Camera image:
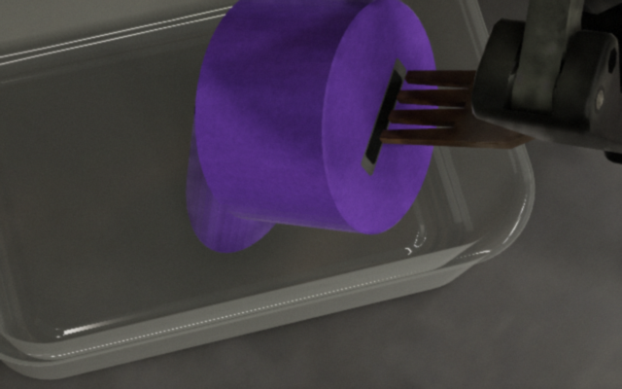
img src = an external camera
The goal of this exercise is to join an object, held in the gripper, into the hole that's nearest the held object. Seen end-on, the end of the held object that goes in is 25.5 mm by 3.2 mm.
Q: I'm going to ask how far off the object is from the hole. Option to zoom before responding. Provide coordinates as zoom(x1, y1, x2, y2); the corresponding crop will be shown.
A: zoom(310, 0, 540, 230)
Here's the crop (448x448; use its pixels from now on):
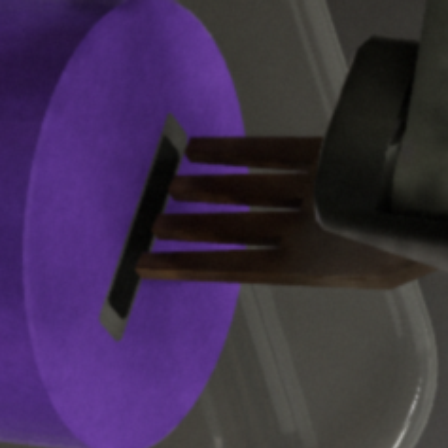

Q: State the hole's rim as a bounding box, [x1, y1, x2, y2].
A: [107, 133, 180, 322]

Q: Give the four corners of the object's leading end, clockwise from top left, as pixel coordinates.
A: [189, 135], [198, 147], [140, 280], [131, 268]

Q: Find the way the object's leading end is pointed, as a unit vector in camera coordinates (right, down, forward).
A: [-0.81, -0.05, 0.59]

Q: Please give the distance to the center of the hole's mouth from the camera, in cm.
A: 56.1 cm

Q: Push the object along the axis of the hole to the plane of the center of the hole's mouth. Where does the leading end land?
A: [138, 205]

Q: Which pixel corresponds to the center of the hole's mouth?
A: [144, 227]

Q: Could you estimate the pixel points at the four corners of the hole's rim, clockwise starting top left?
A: [164, 133], [180, 154], [124, 322], [107, 301]

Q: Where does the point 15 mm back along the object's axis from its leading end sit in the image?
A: [250, 209]

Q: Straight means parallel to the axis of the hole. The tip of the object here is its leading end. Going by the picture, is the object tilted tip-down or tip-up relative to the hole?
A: tip-down

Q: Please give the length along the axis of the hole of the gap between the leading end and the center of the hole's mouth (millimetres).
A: 4.5 mm

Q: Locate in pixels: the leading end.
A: [165, 207]

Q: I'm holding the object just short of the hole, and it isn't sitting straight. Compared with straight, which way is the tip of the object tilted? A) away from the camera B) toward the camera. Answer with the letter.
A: A

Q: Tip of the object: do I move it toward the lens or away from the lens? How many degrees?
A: Toward the lens, 5°

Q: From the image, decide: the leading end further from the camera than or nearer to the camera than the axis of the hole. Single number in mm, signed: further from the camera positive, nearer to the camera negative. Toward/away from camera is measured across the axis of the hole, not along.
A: -2.5

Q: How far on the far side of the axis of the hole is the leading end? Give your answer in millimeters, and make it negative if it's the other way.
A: -2.5

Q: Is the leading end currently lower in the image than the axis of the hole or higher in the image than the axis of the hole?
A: Higher

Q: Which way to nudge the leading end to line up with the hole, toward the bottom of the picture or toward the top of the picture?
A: Down

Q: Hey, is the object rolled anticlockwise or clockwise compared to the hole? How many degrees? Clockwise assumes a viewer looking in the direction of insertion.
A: Clockwise, 7°
